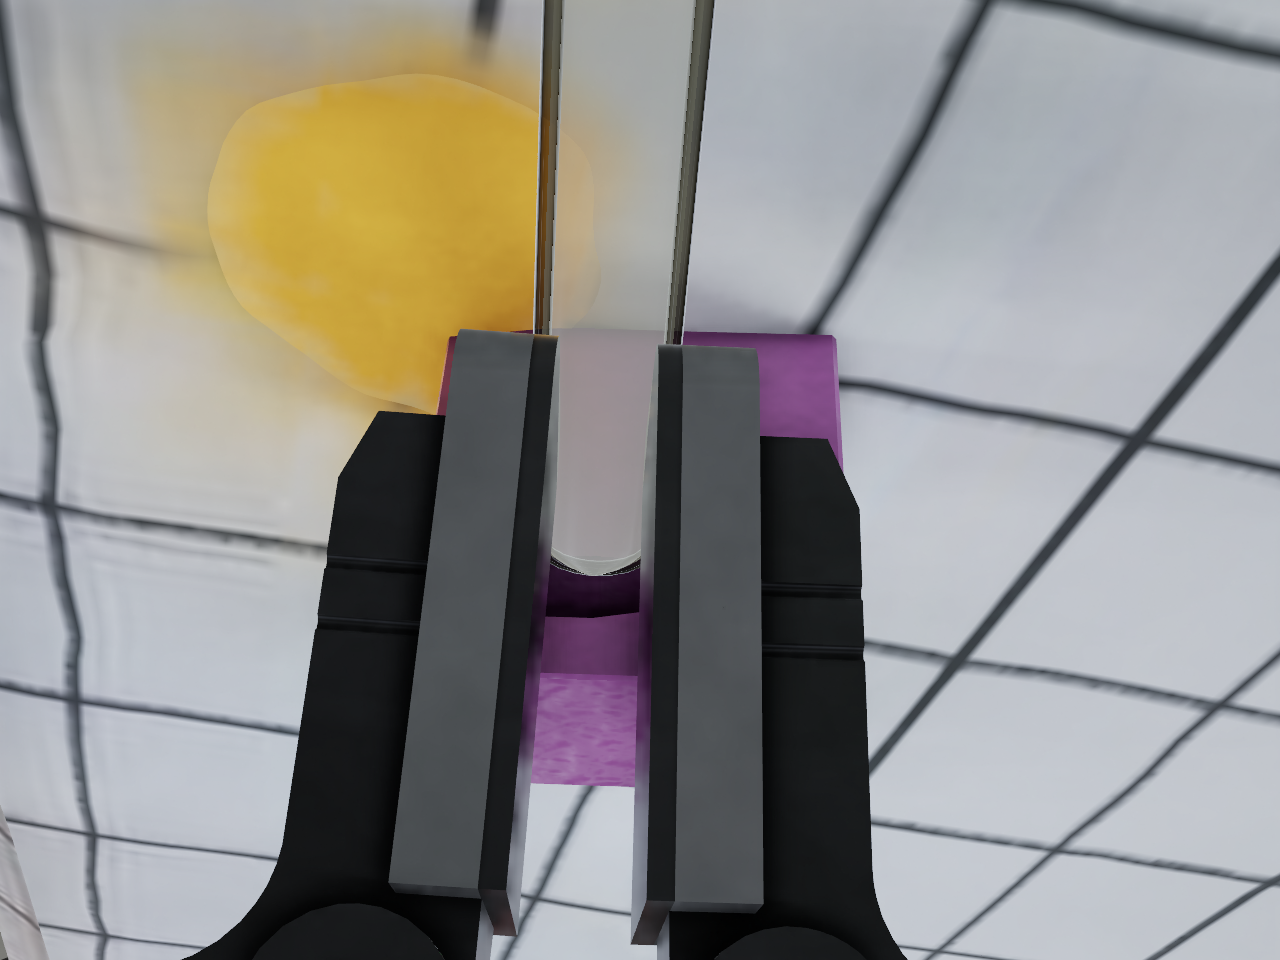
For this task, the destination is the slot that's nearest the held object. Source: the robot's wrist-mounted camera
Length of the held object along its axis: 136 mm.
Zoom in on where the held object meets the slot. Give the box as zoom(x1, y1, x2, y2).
zoom(330, 320, 820, 810)
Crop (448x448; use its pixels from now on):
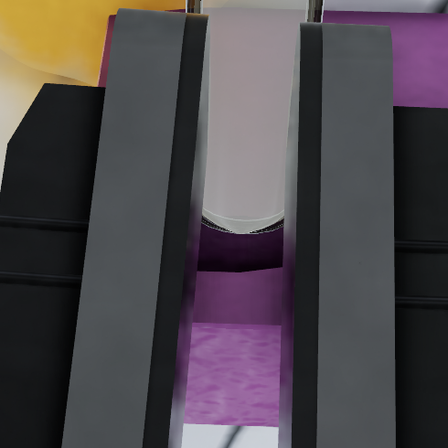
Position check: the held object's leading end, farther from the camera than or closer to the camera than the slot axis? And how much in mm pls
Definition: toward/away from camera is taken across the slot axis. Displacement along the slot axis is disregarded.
Closer, 0.6 mm
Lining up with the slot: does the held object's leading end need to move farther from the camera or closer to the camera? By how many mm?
Farther, 0.6 mm
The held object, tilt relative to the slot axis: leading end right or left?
Left
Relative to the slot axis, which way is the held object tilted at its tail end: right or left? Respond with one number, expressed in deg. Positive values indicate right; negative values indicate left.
4
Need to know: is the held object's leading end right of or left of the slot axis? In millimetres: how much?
Right, 2.0 mm
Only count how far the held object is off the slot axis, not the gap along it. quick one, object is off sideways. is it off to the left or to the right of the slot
to the right
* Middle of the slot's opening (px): (219, 243)
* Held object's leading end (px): (240, 231)
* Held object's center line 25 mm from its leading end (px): (252, 52)
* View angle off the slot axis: 34°
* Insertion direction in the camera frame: [0.00, 0.62, 0.79]
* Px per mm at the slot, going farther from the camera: 8.8
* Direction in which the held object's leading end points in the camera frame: [-0.06, 0.62, 0.79]
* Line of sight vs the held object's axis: 35°
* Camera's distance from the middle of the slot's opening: 13.1 cm
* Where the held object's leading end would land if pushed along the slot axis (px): (241, 246)
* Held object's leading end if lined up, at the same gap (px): (218, 228)
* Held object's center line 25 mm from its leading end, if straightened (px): (231, 52)
